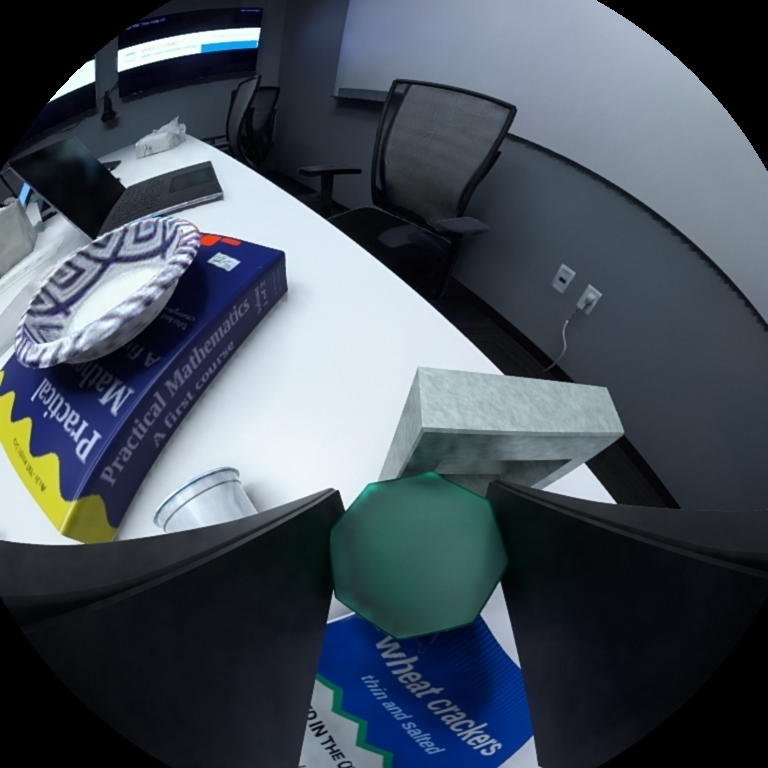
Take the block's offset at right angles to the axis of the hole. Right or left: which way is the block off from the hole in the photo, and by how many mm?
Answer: Left, 23.6 mm

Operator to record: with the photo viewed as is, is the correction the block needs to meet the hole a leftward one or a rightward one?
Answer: Rightward

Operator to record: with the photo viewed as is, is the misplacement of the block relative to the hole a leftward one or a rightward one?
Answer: Leftward

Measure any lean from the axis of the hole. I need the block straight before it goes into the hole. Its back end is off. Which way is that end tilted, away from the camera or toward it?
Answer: Toward the camera.

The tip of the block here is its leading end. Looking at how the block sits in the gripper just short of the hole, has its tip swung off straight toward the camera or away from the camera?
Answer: Its tip has swung 5.6° away from the camera.

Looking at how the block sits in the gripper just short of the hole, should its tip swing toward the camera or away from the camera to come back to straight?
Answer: Its tip should swing 5.6° toward the camera.

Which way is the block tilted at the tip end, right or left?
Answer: Left

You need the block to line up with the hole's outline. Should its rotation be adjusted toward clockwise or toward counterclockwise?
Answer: It should be adjusted toward clockwise.

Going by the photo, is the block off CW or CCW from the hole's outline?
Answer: It's off 13.4° CCW.

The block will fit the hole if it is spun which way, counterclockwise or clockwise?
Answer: clockwise
